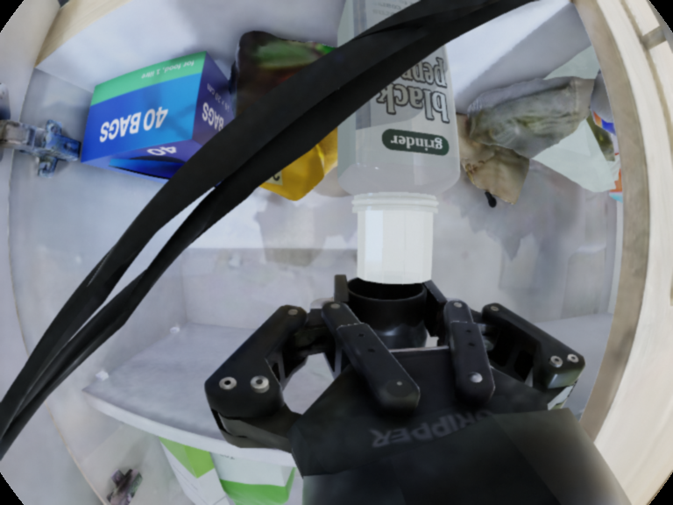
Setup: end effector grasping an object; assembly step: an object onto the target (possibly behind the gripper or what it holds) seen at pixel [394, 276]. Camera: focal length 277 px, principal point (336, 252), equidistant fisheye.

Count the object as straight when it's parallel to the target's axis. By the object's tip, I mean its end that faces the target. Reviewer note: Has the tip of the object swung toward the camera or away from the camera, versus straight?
The tip has swung 6.4° toward the camera.
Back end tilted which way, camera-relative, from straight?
Away from the camera.
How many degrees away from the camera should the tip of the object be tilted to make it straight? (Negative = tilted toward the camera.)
6.4°
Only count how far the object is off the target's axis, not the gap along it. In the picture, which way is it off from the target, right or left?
left
